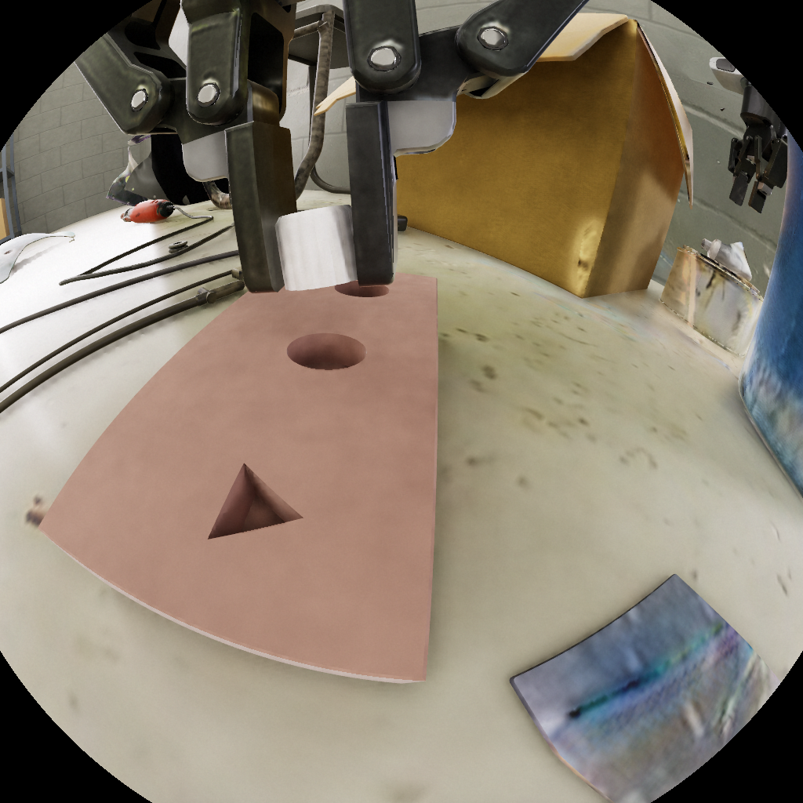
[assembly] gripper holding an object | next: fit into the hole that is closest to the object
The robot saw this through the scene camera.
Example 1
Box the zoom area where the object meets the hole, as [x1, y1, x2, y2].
[200, 170, 450, 420]
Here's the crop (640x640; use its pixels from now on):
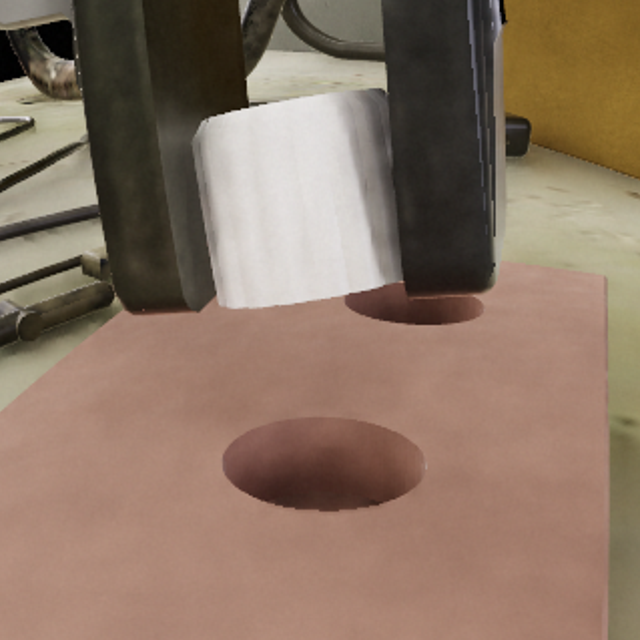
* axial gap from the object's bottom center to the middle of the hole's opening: 0.018 m
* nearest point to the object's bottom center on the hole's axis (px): [322, 280]
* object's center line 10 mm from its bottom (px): [304, 170]

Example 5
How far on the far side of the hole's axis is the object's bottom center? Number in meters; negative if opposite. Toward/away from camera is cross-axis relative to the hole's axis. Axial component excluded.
0.000

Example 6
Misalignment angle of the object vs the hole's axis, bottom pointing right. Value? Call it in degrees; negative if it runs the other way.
10

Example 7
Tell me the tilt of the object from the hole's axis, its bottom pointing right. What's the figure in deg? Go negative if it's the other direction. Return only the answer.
10
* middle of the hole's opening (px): [323, 459]
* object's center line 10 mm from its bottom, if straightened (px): [324, 170]
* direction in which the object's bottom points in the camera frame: [0.09, 0.83, 0.54]

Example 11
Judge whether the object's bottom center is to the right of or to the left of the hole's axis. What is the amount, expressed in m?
0.000 m
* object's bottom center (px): [322, 281]

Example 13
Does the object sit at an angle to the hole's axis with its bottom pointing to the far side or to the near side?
near side

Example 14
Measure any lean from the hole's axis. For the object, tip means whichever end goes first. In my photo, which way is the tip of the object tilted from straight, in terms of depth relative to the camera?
Toward the camera
